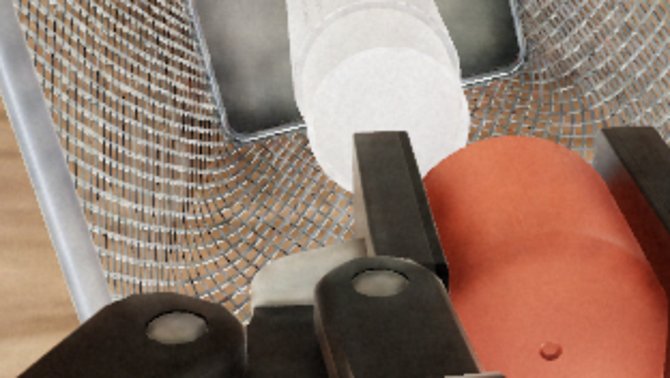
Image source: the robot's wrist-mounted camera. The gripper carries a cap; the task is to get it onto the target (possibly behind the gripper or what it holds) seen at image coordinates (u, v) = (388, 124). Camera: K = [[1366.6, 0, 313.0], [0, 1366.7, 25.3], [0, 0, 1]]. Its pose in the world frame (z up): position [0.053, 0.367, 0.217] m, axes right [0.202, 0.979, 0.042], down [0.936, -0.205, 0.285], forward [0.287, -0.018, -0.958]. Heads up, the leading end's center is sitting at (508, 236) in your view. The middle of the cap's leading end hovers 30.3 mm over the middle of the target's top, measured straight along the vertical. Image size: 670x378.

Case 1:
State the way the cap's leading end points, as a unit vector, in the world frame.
[-0.03, 0.01, -1.00]
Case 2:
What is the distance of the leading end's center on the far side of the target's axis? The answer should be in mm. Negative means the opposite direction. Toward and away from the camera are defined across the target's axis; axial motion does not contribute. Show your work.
Leading end at (508, 236), target at (388, 124)
Gap along the axis ≈ 30.3 mm
Pushed straight on, it lands at (469, 144)
Its miss has a component of 45.2 px further from the camera
Scale that way ≈ 6.55 px/mm
Offset = 45.2 / 6.55 = 6.9 mm
Final answer: +6.9
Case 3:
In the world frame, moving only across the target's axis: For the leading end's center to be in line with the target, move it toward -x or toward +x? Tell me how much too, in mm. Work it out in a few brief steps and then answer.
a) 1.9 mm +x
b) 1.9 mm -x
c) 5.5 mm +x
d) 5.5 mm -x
Move to the right ≈ -10.0 mm, along [-0.13, 0.99, 0.00]
Move further from the camera ≈ -6.9 mm, along [0.99, 0.13, 0.00]
x: -10.0 × -0.13 + -6.9 × 0.99 = -5.5 mm
Final answer: d
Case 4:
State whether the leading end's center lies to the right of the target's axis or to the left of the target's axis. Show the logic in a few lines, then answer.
Leading end at (508, 236), target at (388, 124)
Gap along the axis ≈ 30.3 mm
Pushed straight on, it lands at (469, 144)
Its miss has a component of 70.7 px to the right
Scale that way ≈ 7.06 px/mm
Offset = 70.7 / 7.06 = 10.0 mm
Final answer: Right
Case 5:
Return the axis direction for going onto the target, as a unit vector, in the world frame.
[0.00, 0.00, -1.00]
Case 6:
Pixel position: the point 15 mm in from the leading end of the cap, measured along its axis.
(531, 298)
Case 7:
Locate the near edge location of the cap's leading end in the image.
(476, 140)
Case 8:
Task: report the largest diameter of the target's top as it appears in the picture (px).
162 px
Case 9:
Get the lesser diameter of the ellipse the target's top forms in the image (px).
150 px
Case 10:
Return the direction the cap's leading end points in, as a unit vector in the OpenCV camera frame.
[-0.04, -0.31, 0.95]
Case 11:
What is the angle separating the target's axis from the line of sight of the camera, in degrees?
21°
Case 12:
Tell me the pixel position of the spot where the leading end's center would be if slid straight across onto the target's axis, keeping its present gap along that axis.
(412, 213)
